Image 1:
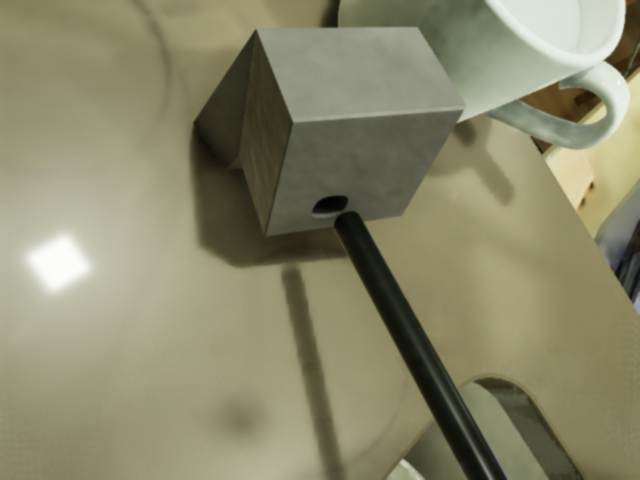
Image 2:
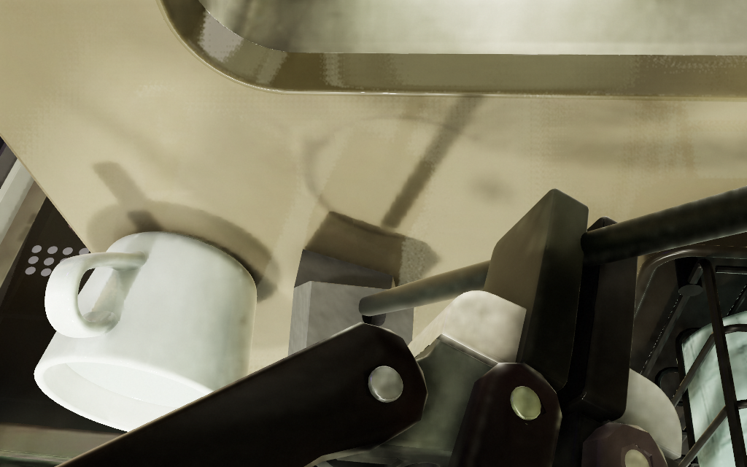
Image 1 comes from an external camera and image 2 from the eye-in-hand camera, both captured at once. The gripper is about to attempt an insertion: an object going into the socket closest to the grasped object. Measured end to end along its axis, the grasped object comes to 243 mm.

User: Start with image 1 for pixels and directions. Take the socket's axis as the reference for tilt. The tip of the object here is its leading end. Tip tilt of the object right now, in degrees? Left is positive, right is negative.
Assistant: +5.6°

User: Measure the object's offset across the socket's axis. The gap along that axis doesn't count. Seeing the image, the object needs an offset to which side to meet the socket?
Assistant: The left

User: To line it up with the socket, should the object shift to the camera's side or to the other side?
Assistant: the camera's side

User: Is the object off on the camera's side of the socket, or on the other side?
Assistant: the other side

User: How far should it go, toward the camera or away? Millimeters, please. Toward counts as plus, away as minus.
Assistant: +3.9 mm
